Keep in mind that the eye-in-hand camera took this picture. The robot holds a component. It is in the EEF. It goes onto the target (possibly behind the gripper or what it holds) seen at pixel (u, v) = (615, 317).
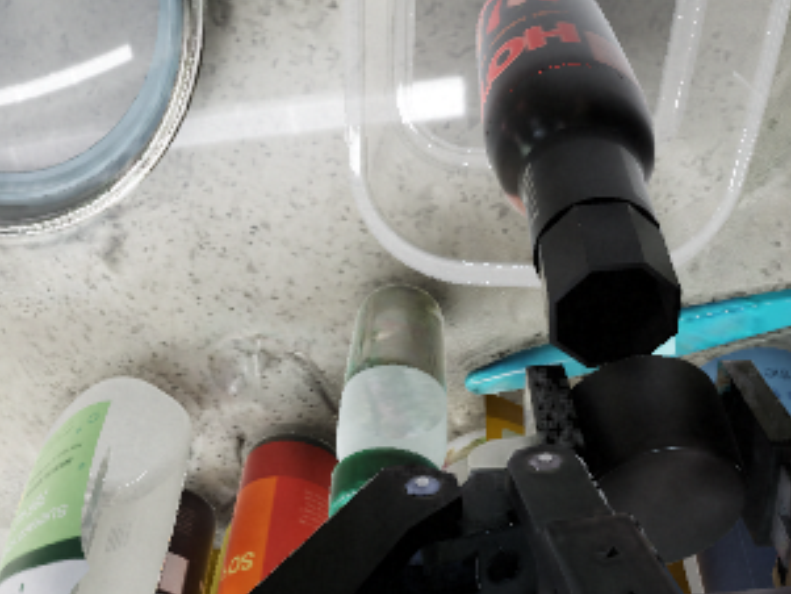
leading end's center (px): (638,420)
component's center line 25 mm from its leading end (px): (659,510)
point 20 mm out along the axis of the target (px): (631,386)
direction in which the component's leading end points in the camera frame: [-0.03, -0.55, 0.83]
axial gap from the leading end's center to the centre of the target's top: 14.7 mm
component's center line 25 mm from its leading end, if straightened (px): (659,519)
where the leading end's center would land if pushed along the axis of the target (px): (626,371)
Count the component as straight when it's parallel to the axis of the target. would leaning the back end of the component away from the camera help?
yes
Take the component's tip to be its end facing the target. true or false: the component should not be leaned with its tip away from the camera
true
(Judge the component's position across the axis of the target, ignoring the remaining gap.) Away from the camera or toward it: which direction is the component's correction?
Toward the camera.
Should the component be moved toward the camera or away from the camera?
toward the camera
